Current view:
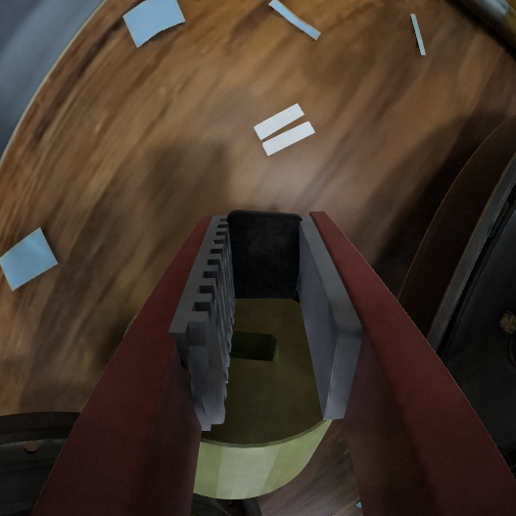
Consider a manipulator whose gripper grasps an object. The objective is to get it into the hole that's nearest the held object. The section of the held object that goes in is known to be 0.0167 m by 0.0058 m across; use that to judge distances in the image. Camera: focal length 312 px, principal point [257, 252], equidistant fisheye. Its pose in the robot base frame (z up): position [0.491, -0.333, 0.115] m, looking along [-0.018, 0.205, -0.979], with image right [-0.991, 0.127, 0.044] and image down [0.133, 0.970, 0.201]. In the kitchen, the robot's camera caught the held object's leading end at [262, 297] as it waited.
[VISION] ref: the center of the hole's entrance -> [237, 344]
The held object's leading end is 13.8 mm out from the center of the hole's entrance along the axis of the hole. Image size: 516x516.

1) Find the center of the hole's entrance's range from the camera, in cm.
8.2 cm

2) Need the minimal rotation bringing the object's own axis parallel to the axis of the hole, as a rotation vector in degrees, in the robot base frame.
[0, -1, -5]

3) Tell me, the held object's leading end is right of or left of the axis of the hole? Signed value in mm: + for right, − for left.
4.2

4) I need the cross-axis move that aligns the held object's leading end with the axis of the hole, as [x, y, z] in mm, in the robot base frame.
[4.5, -0.5, 2.6]

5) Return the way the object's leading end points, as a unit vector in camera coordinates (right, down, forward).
[-0.04, 0.90, 0.43]

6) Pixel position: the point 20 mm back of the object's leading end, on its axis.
[266, 219]

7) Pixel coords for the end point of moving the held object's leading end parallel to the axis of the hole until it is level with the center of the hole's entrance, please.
[254, 339]

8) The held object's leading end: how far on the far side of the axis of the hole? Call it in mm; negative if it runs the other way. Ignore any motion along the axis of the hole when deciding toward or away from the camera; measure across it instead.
3.1

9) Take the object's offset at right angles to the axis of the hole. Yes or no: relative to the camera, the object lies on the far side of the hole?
Yes

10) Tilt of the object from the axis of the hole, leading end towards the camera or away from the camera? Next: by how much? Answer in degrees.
0°

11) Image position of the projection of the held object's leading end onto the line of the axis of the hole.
[243, 301]

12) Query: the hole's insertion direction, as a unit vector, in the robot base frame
[0.25, 0.94, -0.24]

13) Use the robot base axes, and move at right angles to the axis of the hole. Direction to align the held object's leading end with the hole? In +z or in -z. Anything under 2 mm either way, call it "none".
+z

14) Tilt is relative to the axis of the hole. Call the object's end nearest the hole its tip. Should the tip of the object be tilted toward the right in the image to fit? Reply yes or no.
no

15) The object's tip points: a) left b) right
b
